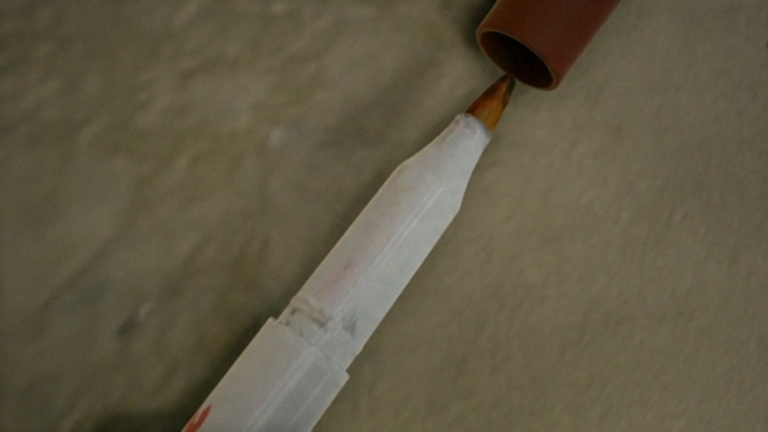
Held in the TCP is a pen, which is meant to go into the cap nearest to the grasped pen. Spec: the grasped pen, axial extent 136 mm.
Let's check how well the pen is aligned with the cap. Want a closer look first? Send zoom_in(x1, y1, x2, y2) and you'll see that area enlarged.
zoom_in(320, 10, 650, 340)
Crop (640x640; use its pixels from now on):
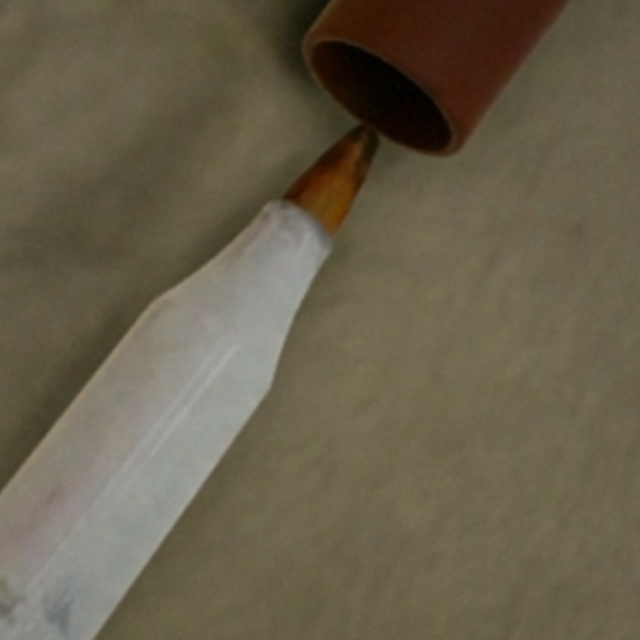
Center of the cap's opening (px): x=380, y=96
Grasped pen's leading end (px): x=372, y=128
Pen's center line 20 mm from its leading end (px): x=166, y=404
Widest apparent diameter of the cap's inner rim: 166 px
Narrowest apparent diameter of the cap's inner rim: 62 px
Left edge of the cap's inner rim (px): x=313, y=47
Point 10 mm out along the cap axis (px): x=277, y=236
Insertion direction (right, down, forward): [0.59, -0.79, 0.15]
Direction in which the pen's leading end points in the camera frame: [0.59, -0.78, 0.23]
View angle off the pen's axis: 64.8°
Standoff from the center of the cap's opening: 1.5 mm
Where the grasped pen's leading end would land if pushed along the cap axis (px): x=387, y=107
